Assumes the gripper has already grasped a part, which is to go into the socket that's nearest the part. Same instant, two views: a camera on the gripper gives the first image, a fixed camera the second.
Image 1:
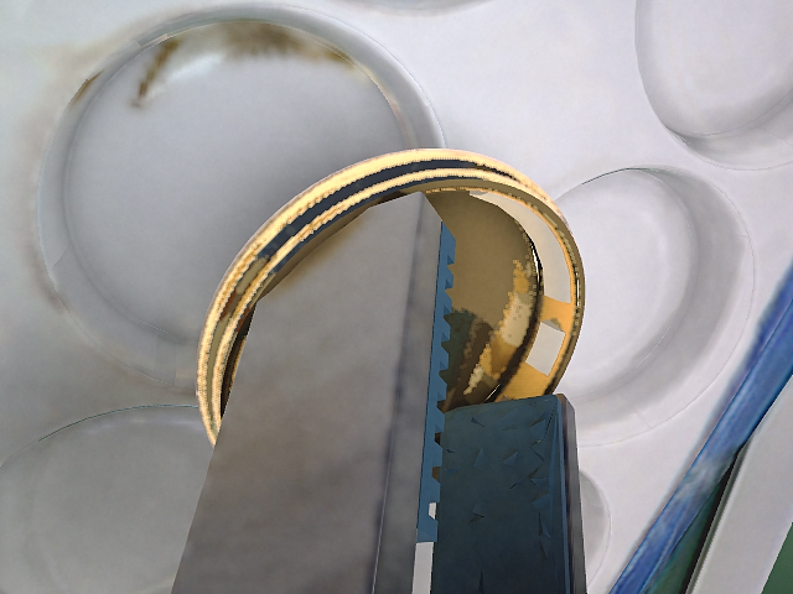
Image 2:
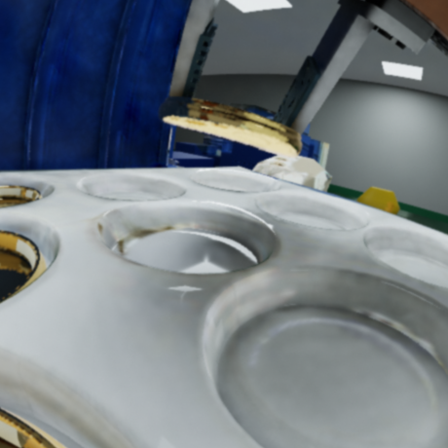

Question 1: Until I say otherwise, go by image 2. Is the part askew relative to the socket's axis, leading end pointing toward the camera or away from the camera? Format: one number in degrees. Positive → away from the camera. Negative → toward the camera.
-2
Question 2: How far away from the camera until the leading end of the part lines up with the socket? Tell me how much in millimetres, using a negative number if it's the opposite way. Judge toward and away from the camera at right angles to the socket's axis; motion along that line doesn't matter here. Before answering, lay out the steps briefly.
Image 2: leading end at (227, 139), socket at (188, 225)
Image 1: leading end at (391, 332), socket at (265, 221)
Let g be the gap along the axis, d the offset away from image 2's camera, and s the offset to the right in image 2
s ≈ 12.7 mm
In image 2 it looks 40.6 mm out along the axis: 0.94 g + 0.34 d - 0.02 s = 40.6
In image 1 it looks 8.6 mm across the axis (right is positive): 0.99 d + 0.13 s = 8.6
Solving: g = 40.9 mm, d = 7.0 mm
=> -7.0
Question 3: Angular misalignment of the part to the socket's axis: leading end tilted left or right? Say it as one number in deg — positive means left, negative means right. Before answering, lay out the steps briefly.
Leading end at (227, 139)
10 mm back along its center line: (233, 118)
If it were straight, that would be at (230, 118)
The difference has a component of 2.9 px right
At about 2.18 px/mm, that's 2.9 / 2.18 = 1.3 mm
Its back end leans asin(1.3 / 10) = 7° that way, so its leading end points left
=> 7
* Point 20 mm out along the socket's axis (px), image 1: (287, 257)
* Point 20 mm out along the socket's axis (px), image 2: (192, 183)
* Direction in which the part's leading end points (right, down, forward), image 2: [-0.28, 0.94, 0.18]
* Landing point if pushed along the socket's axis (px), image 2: (215, 223)
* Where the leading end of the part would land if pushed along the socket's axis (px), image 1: (326, 245)
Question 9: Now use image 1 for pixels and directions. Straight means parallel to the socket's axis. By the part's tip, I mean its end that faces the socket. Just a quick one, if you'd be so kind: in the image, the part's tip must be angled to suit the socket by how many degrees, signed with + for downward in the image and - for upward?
+6°
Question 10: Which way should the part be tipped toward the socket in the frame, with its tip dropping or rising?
dropping
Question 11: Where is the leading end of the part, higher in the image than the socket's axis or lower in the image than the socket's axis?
Lower
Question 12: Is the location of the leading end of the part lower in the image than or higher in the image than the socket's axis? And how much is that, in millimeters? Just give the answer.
7.2 mm lower
